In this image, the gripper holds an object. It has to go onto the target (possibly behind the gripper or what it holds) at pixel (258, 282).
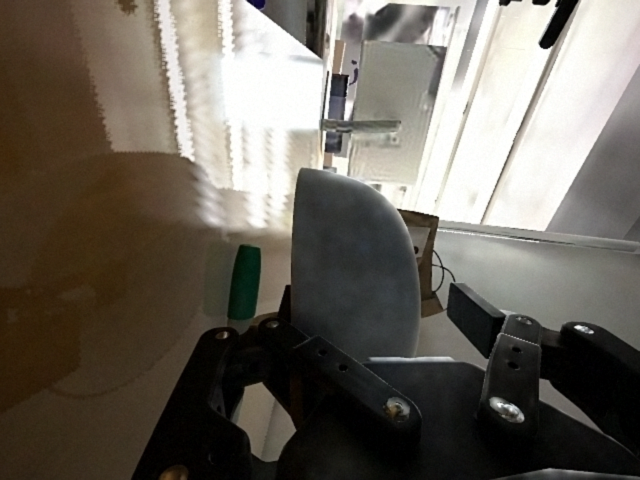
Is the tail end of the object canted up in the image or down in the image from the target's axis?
up
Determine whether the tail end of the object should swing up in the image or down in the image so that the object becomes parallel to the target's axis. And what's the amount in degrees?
down, 8°
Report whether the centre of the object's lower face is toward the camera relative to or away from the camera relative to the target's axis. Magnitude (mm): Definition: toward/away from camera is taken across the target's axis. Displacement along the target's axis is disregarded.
Hard to tell from this view: probably between 0.0 mm and 13.0 mm away. A closer look or another angle would help.
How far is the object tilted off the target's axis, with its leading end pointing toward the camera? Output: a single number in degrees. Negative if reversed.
1
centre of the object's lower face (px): (304, 289)
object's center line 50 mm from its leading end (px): (371, 289)
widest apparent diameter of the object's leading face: 267 px
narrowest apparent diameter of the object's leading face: 21 px
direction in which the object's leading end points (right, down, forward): [-1.00, 0.01, 0.01]
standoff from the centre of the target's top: 34.6 mm
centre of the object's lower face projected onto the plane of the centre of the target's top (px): (258, 283)
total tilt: 8°
